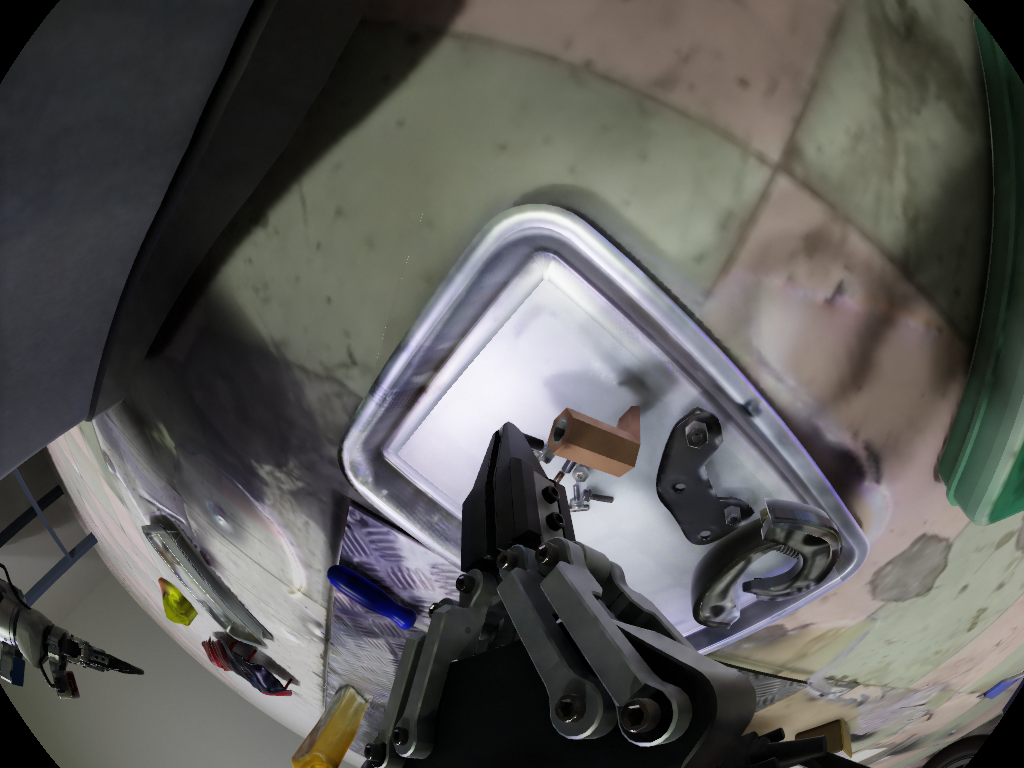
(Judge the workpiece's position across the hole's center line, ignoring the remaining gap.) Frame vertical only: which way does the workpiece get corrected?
Toward the top
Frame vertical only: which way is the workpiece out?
Toward the bottom
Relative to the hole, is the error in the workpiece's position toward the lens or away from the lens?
Away from the lens
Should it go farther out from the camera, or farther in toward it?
Farther in toward the camera, 4.7 mm.
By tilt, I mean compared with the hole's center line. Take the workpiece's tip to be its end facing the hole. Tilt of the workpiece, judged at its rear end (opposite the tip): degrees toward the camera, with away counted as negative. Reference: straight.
13°
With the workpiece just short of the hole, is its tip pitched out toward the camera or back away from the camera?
Back away from the camera
